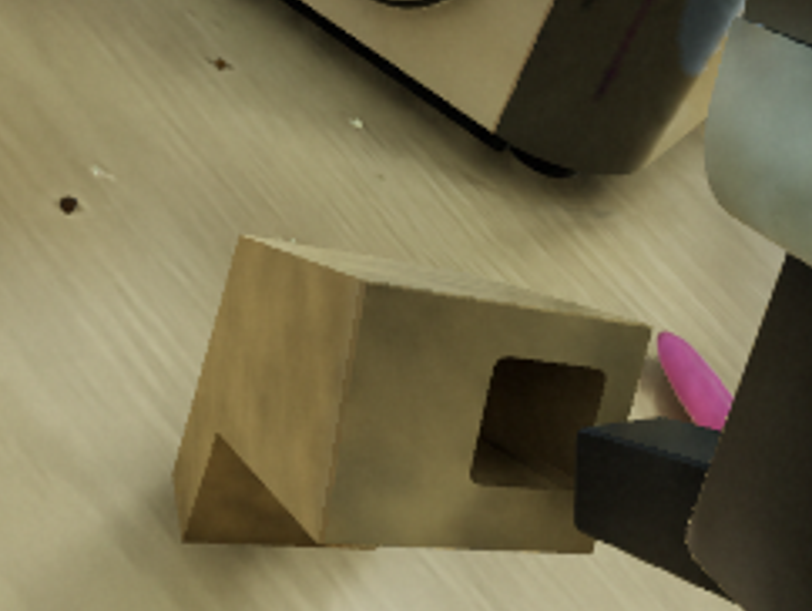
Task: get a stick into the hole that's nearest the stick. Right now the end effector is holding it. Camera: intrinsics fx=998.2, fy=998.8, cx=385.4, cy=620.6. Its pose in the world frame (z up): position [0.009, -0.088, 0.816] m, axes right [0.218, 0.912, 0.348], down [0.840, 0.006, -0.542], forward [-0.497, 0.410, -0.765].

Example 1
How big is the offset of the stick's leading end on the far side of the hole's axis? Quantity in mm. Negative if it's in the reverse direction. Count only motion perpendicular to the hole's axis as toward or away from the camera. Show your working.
Leading end at (616, 472), hole at (538, 426)
Gap along the axis ≈ 2.5 mm
Pushed straight in, it lands at (603, 465)
Its miss has a component of 75.6 px further from the camera
Scale that way ≈ 7.71 px/mm
Offset = 75.6 / 7.71 = 9.8 mm
Final answer: 9.8
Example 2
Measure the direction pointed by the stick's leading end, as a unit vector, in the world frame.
[-0.79, 0.01, -0.62]
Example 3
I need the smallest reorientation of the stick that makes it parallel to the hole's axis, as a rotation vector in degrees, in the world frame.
[0, 5, 1]
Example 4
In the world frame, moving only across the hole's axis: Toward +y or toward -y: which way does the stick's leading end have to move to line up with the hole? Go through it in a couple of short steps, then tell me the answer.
Move toward the bottom of the picture ≈ -0.5 mm, along [0.51, -0.30, -0.80]
Move further from the camera ≈ -9.8 mm, along [0.16, 0.95, -0.26]
y: -0.5 × -0.3 + -9.8 × 0.95 = -9.2 mm
Final answer: -y
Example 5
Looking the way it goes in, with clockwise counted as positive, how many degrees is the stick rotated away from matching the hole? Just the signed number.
-12
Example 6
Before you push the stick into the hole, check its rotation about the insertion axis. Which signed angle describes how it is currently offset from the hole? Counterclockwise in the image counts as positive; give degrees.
+12°
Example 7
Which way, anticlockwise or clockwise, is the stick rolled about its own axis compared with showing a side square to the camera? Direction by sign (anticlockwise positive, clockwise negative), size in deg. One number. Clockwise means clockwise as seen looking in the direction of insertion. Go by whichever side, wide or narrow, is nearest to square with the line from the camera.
23
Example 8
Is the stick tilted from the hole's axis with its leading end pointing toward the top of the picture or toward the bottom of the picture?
Down
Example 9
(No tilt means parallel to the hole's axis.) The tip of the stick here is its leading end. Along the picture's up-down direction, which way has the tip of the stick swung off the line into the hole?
Downward
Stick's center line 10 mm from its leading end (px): (675, 492)
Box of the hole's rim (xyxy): [467, 354, 609, 492]
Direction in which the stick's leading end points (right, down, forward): [-0.37, -0.33, 0.87]
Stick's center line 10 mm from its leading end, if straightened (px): (674, 502)
